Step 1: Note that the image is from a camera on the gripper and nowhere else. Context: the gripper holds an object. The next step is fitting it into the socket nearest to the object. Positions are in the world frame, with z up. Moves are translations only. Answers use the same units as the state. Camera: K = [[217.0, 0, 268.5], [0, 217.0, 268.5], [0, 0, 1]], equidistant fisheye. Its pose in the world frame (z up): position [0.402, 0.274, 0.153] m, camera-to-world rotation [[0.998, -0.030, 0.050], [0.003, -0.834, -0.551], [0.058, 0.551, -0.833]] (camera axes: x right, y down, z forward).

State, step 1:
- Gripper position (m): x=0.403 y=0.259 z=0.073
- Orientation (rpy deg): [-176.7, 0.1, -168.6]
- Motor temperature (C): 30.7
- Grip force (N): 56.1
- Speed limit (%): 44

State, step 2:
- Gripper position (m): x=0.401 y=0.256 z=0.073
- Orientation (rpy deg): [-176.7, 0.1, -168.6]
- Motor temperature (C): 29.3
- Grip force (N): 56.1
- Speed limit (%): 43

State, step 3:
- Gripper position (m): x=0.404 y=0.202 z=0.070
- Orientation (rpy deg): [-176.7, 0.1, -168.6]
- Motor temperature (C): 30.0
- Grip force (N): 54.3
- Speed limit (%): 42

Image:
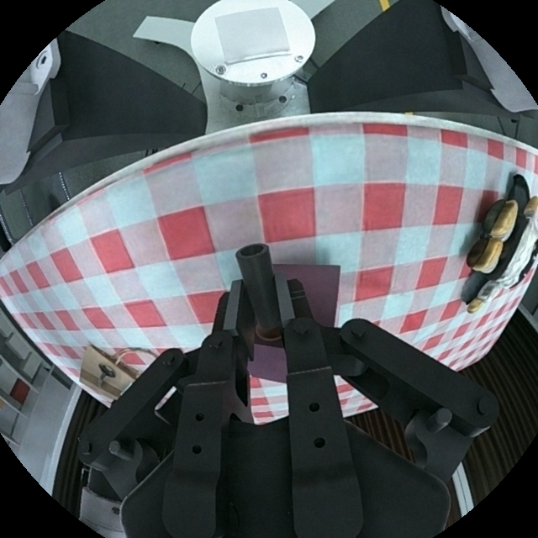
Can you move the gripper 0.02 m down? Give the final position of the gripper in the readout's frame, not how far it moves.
x=0.404 y=0.202 z=0.050
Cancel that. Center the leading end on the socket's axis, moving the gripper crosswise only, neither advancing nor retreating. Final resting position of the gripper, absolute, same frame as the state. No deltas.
x=0.404 y=0.202 z=0.070
